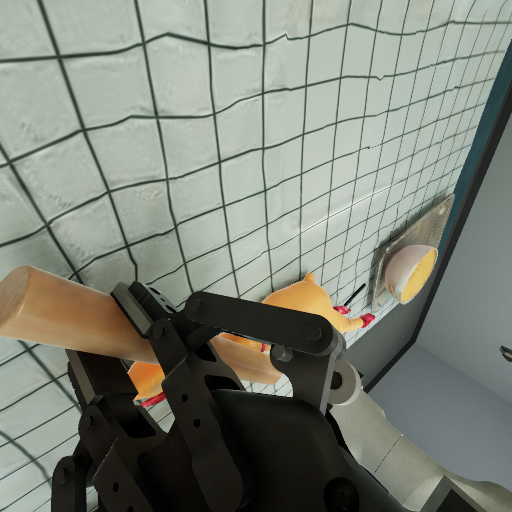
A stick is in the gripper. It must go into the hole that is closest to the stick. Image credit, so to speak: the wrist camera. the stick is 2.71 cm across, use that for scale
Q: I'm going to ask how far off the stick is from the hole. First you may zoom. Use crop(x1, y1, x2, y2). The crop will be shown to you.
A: crop(180, 300, 350, 470)
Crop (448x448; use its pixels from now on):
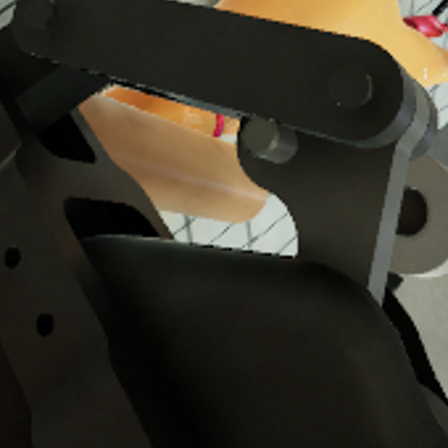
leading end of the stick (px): [238, 185]
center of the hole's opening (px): [404, 210]
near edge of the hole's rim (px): [427, 217]
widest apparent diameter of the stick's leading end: 75 px
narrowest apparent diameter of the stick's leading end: 64 px
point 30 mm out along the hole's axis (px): [389, 205]
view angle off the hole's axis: 16.7°
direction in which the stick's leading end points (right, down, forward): [0.45, 0.42, 0.78]
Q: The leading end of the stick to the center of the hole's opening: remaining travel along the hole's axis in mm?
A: Hard to tell from this far: roughly 225 to 279 mm. A closer look would settle it.
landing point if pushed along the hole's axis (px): [411, 233]
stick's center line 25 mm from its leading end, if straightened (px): [206, 176]
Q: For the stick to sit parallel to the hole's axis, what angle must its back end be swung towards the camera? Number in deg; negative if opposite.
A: -2.8
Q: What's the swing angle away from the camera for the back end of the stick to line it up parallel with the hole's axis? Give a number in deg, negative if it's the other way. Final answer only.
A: 2.8
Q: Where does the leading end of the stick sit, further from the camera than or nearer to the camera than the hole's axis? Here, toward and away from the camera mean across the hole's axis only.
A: nearer
